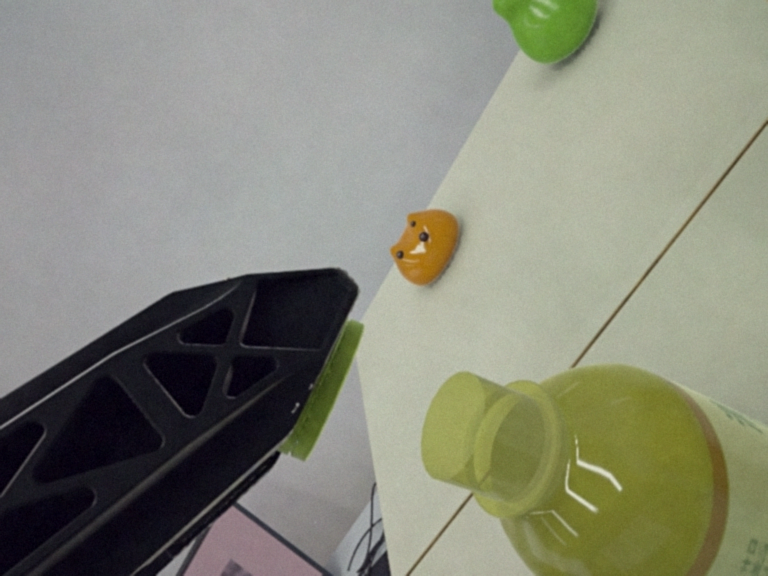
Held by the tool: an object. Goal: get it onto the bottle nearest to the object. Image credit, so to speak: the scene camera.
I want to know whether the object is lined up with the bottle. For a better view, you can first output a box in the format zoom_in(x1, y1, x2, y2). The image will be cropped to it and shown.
zoom_in(260, 250, 580, 570)
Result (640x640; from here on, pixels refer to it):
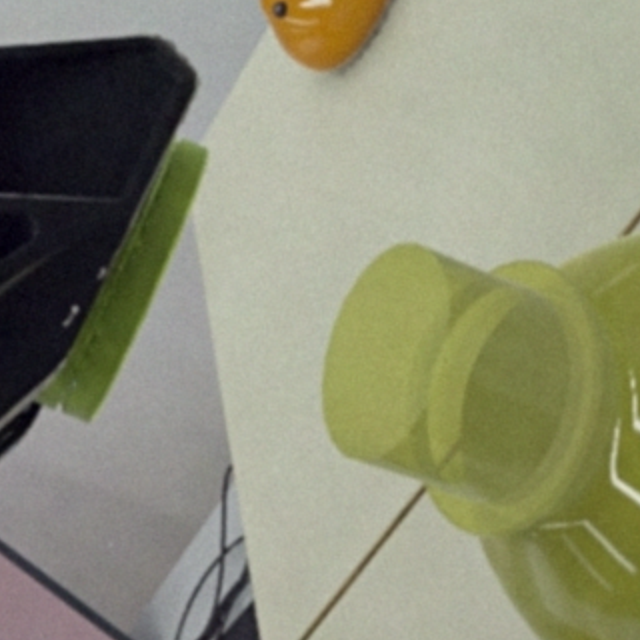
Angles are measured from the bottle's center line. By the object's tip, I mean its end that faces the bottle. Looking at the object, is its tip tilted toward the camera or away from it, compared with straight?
toward
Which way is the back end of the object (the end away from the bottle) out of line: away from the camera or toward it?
Away from the camera
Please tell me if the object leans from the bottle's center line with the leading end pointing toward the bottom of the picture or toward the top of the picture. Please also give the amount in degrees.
4° down
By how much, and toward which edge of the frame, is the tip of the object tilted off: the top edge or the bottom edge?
4° toward the bottom edge
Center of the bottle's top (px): x=380, y=347
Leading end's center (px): x=152, y=282
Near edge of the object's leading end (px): x=161, y=284
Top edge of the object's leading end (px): x=210, y=150
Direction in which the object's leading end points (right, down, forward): [0.91, 0.41, 0.05]
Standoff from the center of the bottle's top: 27 mm
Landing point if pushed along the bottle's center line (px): x=375, y=362
